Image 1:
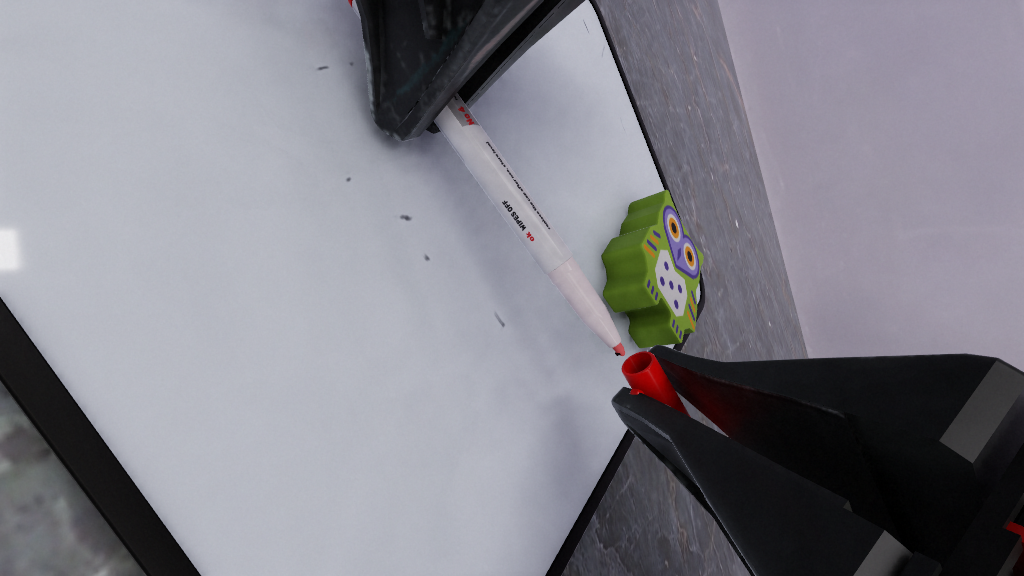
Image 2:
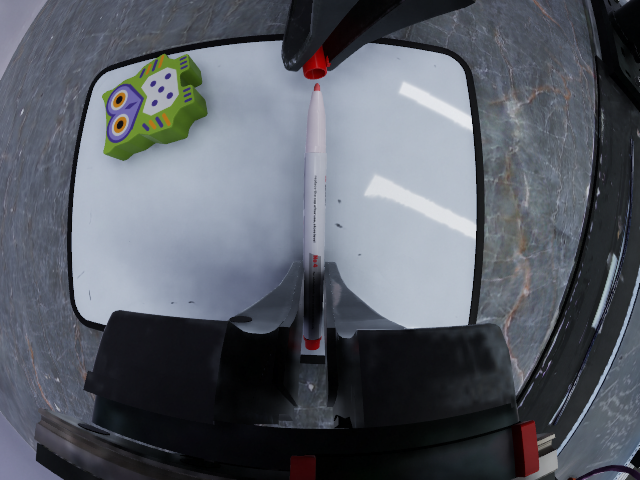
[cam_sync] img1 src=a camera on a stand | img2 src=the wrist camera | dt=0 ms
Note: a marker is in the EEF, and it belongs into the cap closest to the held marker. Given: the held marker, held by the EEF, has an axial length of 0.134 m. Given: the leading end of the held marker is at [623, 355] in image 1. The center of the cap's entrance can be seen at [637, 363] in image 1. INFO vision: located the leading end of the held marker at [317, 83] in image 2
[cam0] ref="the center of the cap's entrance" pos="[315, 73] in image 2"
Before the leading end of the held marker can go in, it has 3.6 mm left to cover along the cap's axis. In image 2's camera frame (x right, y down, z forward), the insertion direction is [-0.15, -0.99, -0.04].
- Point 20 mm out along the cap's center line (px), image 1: [605, 310]
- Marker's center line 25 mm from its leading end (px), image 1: [574, 286]
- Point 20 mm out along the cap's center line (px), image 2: [322, 112]
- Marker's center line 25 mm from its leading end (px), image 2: [316, 136]
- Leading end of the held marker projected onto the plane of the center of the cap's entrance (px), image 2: [316, 76]
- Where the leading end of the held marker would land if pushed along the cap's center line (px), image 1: [628, 364]
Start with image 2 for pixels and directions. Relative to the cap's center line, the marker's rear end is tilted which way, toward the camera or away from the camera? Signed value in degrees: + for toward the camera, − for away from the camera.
-12
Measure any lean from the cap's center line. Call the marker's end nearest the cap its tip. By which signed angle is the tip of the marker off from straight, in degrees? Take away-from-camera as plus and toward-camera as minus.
-12°
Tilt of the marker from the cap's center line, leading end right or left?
Right
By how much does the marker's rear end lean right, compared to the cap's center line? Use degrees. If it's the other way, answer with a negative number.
-11
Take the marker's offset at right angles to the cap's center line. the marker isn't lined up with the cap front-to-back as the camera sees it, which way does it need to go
forward, toward the camera
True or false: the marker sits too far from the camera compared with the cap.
True
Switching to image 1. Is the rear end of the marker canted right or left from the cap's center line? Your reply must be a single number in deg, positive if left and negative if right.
5
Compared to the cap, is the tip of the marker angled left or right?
Right.
